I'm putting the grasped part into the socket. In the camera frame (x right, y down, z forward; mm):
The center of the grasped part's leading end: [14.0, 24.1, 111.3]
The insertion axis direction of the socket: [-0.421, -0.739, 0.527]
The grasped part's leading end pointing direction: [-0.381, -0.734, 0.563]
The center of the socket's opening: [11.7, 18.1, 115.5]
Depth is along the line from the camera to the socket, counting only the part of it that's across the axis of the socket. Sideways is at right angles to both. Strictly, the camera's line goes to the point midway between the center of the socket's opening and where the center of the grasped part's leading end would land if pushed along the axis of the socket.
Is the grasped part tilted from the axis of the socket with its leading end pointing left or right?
right
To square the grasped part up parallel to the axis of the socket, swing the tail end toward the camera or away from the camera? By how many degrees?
3° away
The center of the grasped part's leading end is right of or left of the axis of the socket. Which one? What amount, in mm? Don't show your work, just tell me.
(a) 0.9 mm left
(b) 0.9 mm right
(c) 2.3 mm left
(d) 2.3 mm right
a
